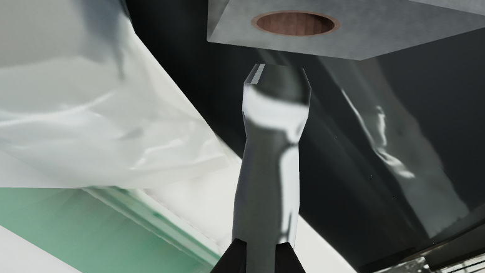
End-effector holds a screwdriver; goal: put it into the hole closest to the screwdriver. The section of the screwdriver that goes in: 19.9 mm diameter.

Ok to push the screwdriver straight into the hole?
No. Tilt the screwdriver's tail end 2.1 degrees to the right and 6.9 degrees nearer to the camera, pivoting on its leading end. Shift the screwdriver 3.9 mm to the right. Then guide it straight in.
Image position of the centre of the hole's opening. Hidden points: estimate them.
(295, 25)
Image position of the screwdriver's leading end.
(279, 65)
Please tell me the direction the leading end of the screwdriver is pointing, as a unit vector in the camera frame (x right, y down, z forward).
[0.09, -0.97, -0.21]
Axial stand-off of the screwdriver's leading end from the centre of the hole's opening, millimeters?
11.7 mm
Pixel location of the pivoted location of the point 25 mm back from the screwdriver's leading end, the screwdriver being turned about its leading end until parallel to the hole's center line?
(274, 150)
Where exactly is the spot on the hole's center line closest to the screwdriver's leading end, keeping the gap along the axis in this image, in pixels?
(292, 66)
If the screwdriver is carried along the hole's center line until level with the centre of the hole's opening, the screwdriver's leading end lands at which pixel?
(281, 24)
